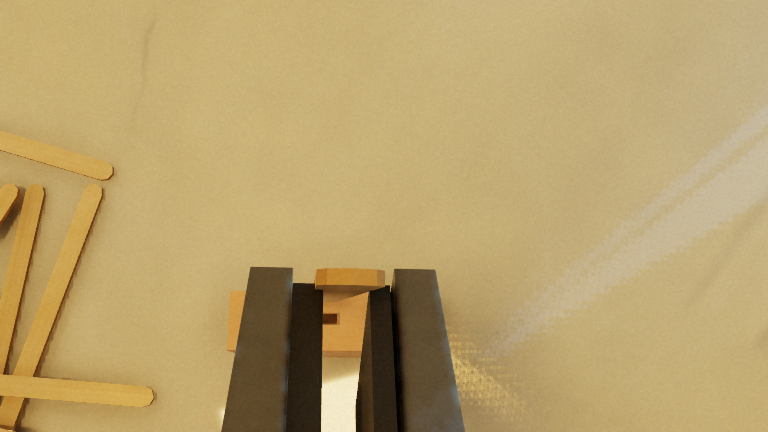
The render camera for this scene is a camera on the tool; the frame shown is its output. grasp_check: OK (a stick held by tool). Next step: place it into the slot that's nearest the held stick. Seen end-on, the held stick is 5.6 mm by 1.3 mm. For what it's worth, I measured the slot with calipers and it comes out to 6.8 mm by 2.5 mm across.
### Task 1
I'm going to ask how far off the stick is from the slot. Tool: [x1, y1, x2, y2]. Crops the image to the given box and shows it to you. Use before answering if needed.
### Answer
[270, 240, 370, 340]
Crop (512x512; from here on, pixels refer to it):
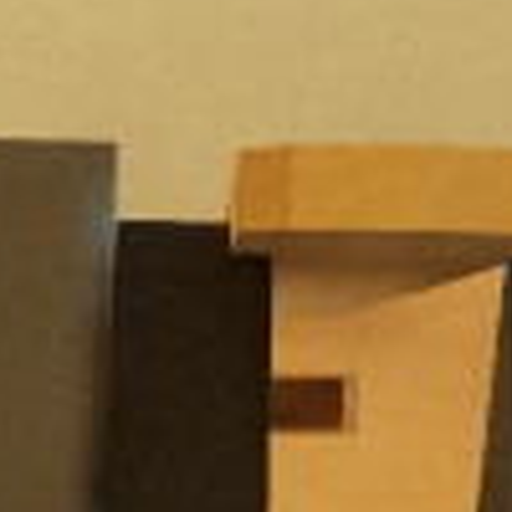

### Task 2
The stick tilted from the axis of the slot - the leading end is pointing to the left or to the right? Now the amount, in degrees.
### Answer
left, 7.8 deg

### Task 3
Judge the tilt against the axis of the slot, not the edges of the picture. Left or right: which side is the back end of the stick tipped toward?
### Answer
Right

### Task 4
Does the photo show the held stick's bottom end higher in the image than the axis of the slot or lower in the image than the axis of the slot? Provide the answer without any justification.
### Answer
higher

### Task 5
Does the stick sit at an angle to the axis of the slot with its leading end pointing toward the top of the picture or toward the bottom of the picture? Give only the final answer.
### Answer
up
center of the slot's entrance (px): (272, 403)
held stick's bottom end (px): (270, 305)
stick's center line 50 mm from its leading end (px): (294, 287)
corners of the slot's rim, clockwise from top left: (203, 376), (343, 377), (342, 429), (201, 428)
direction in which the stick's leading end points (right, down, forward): [-0.09, 0.11, 0.99]
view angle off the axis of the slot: 8.8 deg
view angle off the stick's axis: 1.2 deg
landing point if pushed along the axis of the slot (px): (276, 310)
